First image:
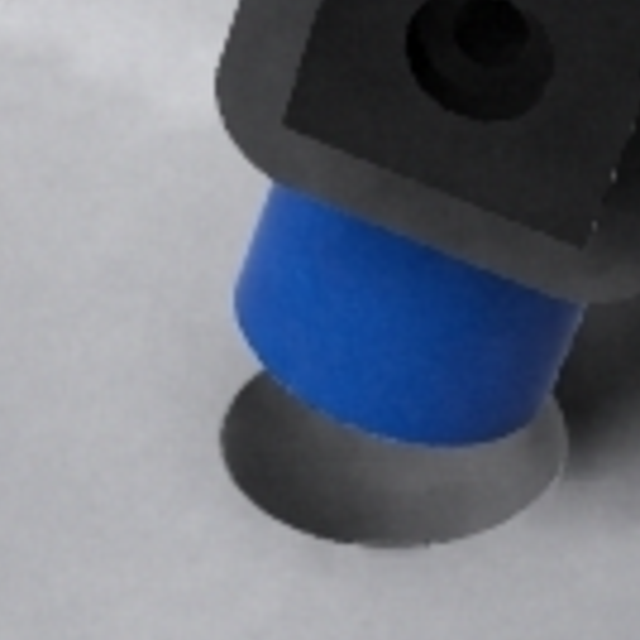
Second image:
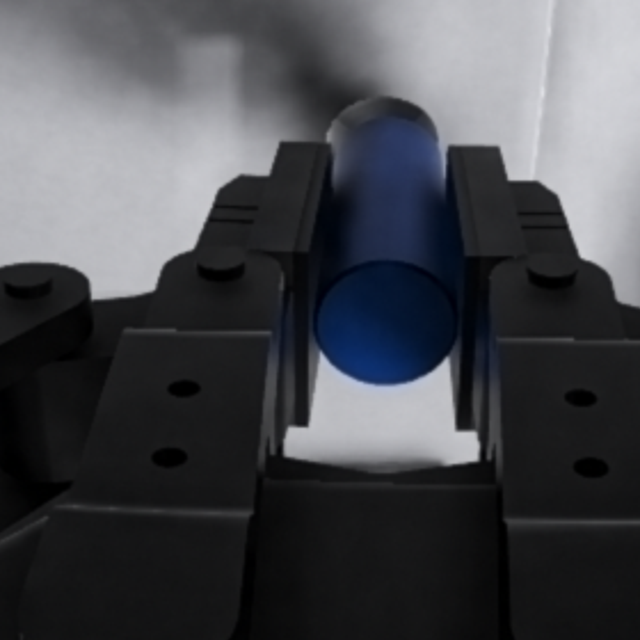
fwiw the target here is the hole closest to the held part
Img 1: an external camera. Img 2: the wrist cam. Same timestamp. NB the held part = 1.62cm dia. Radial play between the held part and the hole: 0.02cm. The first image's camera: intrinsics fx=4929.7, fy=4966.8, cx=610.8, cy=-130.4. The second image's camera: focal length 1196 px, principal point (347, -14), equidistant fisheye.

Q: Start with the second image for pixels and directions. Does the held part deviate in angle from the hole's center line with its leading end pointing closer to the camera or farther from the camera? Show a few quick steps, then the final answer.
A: Leading end at (388, 167)
30 mm back along its center line: (387, 253)
If it were straight, that would be at (401, 308)
The difference has a component of 49.1 px closer to the camera
At about 5.69 px/mm, that's 49.1 / 5.69 = 8.6 mm
Its tail end leans asin(8.6 / 30) = 17° that way, so its leading end points farther from the camera
Answer: farther

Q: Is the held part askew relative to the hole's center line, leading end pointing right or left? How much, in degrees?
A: right, 2°
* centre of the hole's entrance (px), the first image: (394, 433)
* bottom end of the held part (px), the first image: (391, 341)
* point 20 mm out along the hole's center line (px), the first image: (394, 96)
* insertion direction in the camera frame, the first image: [-0.02, 0.85, 0.53]
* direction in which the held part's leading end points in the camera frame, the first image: [-0.31, 0.81, 0.50]
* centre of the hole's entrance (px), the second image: (382, 143)
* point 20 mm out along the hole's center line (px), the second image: (389, 228)
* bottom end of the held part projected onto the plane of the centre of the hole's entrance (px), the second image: (386, 142)
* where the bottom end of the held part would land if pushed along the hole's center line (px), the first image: (391, 442)
